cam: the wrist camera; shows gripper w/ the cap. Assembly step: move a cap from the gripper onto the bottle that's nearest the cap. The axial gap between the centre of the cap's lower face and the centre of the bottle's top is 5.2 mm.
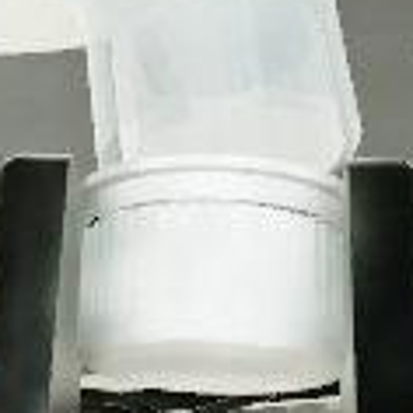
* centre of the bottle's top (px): (235, 161)
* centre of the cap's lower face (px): (218, 196)
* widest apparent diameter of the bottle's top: 222 px
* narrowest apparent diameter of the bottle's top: 98 px
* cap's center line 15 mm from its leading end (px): (213, 354)
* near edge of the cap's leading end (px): (206, 148)
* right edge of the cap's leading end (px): (361, 199)
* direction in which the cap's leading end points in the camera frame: [0.05, -0.90, 0.43]
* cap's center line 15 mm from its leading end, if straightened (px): (241, 347)
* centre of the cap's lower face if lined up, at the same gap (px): (243, 208)
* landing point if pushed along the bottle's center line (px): (210, 148)
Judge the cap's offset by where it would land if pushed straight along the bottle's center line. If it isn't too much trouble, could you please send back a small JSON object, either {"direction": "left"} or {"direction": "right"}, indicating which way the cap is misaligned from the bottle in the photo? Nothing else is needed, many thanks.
{"direction": "left"}
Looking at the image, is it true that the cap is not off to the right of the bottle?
Yes
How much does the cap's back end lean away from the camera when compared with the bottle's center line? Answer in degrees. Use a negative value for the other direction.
+6
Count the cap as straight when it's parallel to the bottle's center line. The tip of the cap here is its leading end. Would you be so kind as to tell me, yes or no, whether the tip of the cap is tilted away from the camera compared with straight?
No
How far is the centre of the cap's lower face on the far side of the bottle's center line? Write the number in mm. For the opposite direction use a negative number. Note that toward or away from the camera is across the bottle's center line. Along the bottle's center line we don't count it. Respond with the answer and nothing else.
-3.6
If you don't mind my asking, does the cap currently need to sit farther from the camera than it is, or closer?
farther
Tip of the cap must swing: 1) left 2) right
1
